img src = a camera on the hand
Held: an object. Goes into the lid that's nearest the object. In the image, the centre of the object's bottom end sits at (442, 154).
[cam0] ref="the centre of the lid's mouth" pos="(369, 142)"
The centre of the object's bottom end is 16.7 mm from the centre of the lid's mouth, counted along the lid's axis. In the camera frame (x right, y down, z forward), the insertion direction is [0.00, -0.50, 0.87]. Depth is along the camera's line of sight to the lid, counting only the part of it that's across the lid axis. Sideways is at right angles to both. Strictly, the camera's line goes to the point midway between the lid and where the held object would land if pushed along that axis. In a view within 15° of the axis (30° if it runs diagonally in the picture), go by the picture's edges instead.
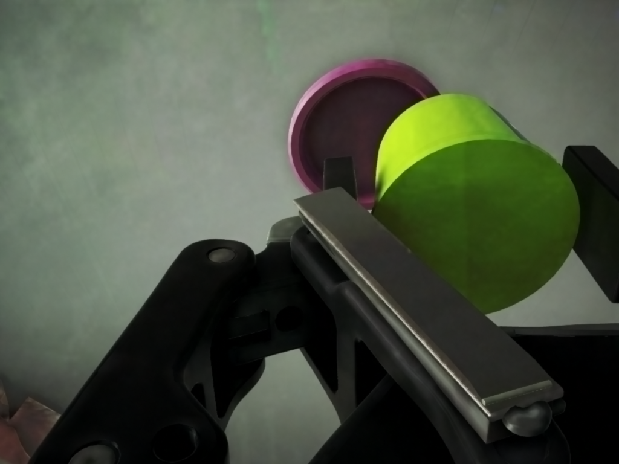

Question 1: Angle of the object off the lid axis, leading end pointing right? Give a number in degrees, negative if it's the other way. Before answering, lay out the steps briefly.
Leading end at (442, 154)
30 mm back along its center line: (464, 199)
If it were straight, that would be at (464, 202)
The difference has a component of 1.3 px right
At about 4.18 px/mm, that's 1.3 / 4.18 = 0.3 mm
Its rear end leans asin(0.3 / 30) = 1° that way, so its leading end points left
Answer: -1

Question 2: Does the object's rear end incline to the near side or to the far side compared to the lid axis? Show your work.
If it were straight, the object would be seen about 26° from end-on
It's seen about 24° from end-on
Its rear end leans 26 - 24 = 2° to the near side, so its leading end points to the far side
Answer: Near side

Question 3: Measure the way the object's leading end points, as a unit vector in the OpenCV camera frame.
[0.00, -0.47, 0.88]

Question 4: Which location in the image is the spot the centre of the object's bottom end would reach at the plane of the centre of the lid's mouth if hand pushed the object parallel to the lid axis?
(433, 132)
